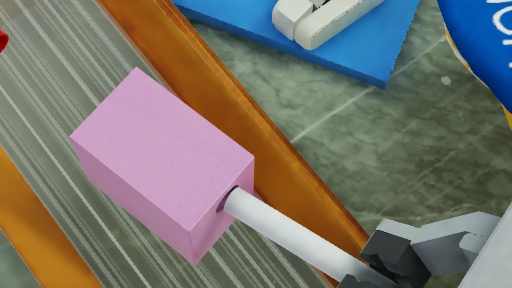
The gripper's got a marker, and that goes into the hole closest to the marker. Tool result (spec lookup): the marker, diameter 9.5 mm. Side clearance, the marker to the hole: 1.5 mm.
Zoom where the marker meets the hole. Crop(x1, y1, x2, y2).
crop(190, 158, 320, 288)
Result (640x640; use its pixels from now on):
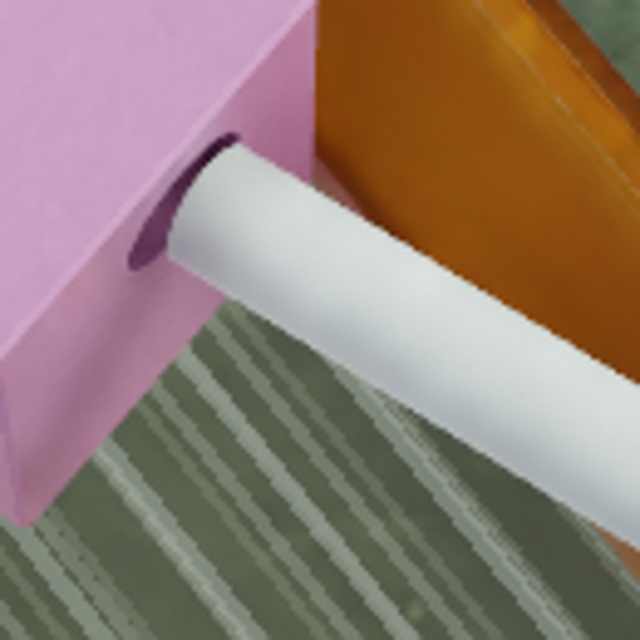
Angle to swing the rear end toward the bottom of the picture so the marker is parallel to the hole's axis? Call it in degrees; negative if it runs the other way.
6
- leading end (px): (207, 202)
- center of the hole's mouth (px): (183, 201)
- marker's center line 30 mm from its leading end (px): (557, 417)
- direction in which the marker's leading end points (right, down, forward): [-0.81, -0.48, 0.33]
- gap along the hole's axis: 0.17 cm
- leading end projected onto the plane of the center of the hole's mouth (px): (188, 188)
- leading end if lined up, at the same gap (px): (202, 215)
